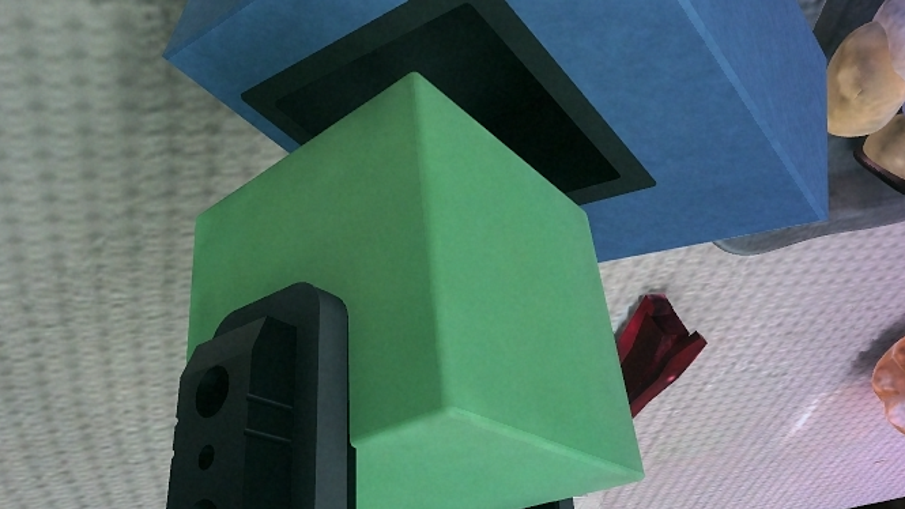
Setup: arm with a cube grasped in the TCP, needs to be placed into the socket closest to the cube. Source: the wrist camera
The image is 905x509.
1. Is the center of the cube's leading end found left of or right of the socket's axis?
left
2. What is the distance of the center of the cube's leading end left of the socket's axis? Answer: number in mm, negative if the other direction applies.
5
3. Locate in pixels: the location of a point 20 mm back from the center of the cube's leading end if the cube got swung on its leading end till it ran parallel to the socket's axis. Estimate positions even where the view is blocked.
[369, 313]
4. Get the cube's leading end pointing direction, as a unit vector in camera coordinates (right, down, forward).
[-0.06, -0.88, 0.47]
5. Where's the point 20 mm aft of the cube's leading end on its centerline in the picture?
[403, 313]
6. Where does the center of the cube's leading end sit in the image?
[396, 213]
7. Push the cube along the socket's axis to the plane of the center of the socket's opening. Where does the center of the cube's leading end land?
[425, 105]
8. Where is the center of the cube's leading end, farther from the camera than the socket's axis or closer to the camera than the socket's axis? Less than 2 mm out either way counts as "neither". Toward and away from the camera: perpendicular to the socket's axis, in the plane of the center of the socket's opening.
closer
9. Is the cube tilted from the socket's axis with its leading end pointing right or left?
left
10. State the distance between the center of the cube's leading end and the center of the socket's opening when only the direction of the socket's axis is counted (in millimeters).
25
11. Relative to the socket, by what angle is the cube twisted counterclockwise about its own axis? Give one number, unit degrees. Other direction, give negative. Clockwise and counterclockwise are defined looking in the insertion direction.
-1
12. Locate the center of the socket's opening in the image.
[445, 139]
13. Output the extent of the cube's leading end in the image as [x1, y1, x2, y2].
[192, 66, 590, 306]
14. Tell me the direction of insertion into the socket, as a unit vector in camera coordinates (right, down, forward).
[0.23, -0.88, 0.42]
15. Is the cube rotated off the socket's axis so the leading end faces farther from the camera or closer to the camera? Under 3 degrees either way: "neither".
farther
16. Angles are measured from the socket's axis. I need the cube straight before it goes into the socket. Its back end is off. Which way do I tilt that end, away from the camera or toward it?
Away from the camera.
